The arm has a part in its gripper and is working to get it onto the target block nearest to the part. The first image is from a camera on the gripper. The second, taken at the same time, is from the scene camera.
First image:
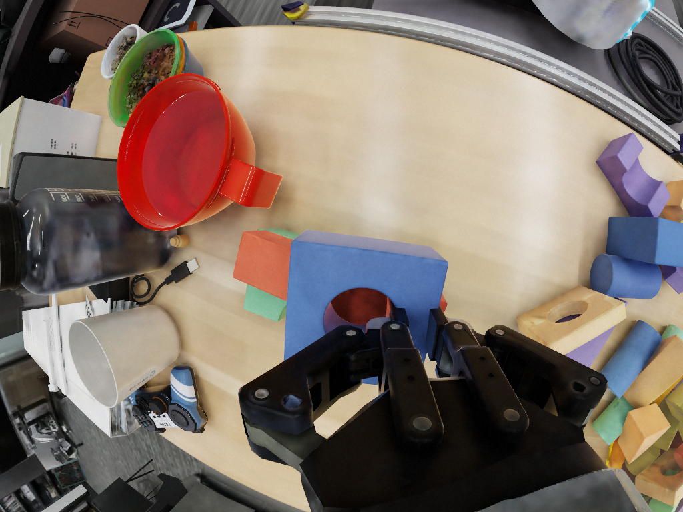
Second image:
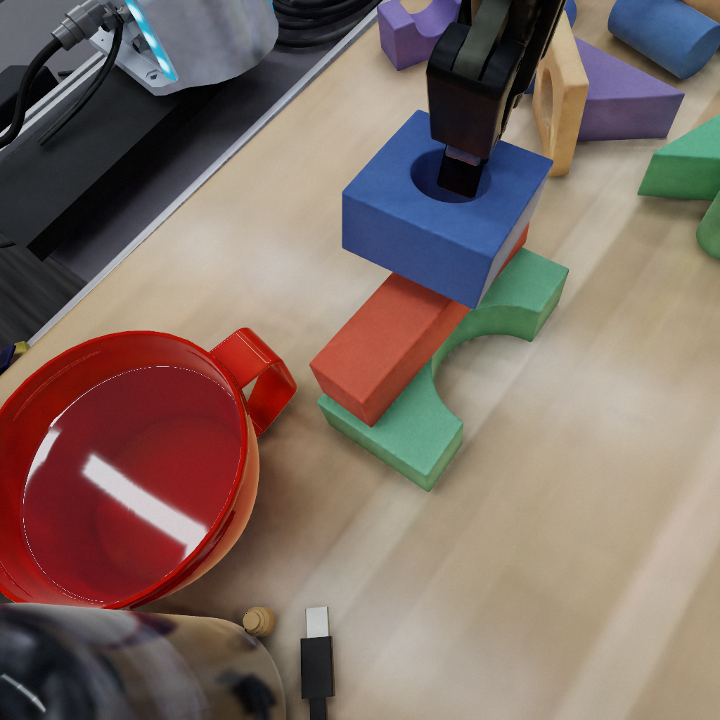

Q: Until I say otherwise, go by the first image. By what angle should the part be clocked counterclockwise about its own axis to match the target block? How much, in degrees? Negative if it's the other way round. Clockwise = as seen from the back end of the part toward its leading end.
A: -9
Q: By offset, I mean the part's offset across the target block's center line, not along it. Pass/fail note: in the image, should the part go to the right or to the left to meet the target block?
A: To the left
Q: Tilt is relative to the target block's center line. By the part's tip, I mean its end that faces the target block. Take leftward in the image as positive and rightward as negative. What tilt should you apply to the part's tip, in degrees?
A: -9°
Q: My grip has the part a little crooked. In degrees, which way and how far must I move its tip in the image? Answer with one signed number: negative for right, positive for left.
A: -9°
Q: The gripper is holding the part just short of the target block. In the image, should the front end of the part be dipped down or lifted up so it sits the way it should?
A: down
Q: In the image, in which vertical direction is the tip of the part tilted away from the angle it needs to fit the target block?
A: Up
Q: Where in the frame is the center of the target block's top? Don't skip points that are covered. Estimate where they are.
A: x=330, y=291
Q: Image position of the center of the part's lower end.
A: x=360, y=297
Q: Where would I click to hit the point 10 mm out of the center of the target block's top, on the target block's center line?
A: x=327, y=295
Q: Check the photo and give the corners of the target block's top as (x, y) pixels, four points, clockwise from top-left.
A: x=242, y=231, x=448, y=303, x=427, y=353, x=231, y=279
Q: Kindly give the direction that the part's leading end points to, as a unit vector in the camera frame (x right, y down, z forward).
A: [0.06, -0.24, 0.97]
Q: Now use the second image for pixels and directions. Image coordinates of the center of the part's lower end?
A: x=439, y=232
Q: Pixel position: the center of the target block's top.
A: x=427, y=277
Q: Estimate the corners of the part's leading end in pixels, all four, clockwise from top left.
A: x=410, y=165, x=532, y=216, x=474, y=311, x=340, y=248
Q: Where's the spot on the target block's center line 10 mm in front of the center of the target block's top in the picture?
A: x=426, y=266
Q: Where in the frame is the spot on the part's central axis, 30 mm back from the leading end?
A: x=449, y=186
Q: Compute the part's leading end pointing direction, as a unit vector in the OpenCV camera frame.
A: [-0.04, 0.53, 0.85]
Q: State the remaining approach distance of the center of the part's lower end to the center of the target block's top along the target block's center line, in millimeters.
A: 11.4 mm
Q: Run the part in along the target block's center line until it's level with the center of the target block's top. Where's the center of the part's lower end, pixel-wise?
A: x=439, y=245
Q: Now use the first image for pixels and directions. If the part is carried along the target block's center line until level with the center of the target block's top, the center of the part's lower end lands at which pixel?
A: x=363, y=292
